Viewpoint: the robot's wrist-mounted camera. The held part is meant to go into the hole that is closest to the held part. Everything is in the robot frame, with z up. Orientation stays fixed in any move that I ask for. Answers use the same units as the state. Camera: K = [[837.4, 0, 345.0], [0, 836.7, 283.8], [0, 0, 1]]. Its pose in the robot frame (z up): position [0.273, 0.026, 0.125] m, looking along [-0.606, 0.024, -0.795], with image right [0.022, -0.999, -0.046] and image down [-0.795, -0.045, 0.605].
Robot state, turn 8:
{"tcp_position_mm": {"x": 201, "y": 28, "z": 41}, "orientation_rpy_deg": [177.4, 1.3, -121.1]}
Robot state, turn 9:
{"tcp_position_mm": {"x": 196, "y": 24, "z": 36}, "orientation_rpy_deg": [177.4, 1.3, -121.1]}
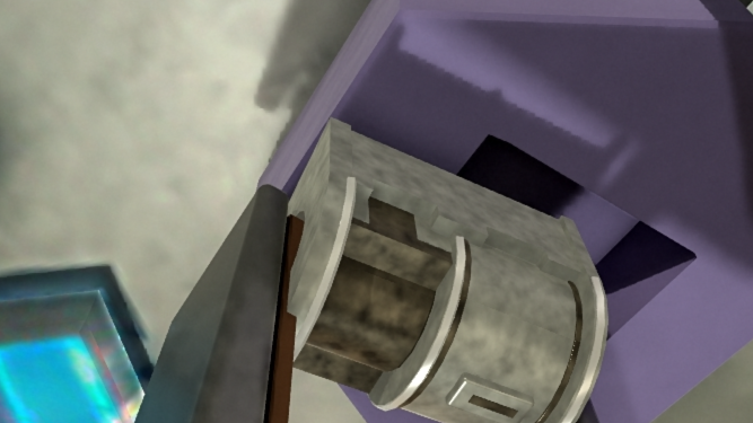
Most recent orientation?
[177.4, 1.3, -121.1]
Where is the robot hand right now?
{"x": 196, "y": 24, "z": 36}
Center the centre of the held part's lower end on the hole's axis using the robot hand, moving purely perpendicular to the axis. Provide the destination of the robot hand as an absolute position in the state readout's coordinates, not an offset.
{"x": 190, "y": 5, "z": 36}
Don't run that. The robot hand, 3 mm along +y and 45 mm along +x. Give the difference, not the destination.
{"x": 45, "y": 3, "z": 0}
